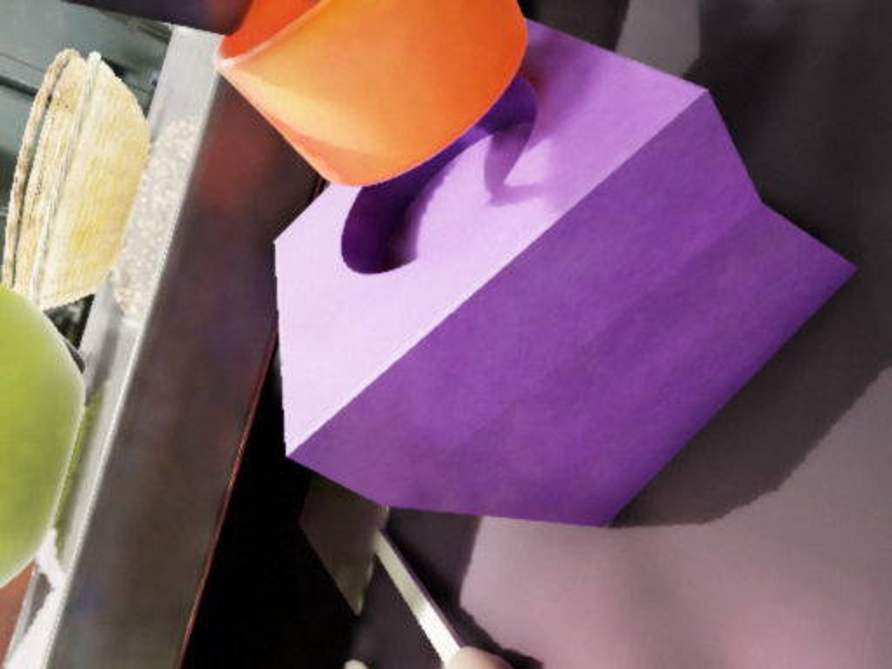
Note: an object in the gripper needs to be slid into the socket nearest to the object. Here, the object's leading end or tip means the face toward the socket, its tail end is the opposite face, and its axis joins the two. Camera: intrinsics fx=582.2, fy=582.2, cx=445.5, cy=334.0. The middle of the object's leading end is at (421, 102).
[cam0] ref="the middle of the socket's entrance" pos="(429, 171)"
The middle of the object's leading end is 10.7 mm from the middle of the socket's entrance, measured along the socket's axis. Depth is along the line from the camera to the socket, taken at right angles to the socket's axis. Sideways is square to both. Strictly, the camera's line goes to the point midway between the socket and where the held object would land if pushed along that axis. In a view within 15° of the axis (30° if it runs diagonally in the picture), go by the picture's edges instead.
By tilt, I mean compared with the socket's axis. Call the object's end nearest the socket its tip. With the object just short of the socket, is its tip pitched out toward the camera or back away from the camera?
Back away from the camera
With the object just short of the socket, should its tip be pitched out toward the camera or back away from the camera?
Out toward the camera
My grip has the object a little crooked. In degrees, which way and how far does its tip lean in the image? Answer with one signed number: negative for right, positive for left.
6°
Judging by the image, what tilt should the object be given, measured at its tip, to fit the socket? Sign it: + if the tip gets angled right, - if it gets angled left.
6°
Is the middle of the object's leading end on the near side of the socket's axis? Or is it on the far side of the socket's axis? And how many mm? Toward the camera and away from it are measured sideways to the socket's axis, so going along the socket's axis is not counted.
Far side, 7 mm
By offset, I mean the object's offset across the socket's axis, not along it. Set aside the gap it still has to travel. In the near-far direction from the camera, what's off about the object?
It's too far from the camera.
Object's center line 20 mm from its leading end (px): (368, 25)
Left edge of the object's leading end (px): (328, 178)
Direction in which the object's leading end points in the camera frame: [0.52, 0.56, 0.64]
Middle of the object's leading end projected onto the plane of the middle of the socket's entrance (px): (449, 135)
